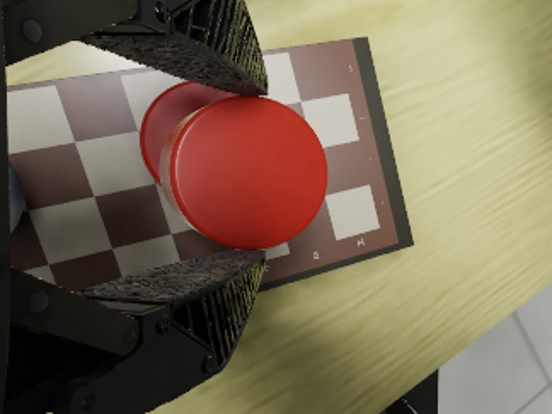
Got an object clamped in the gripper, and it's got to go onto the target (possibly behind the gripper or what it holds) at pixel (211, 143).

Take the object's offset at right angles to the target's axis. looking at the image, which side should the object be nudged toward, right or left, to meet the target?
left

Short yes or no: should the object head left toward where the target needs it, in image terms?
Yes

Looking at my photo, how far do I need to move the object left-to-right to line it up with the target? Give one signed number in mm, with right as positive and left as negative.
-6.8 mm

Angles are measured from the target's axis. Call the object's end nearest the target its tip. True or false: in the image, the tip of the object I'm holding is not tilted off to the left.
False

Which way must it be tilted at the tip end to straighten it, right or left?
right

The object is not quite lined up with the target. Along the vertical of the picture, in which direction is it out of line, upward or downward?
Downward

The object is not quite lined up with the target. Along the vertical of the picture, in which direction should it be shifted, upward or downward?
Upward

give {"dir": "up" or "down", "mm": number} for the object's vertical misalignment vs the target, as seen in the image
{"dir": "down", "mm": 12.1}
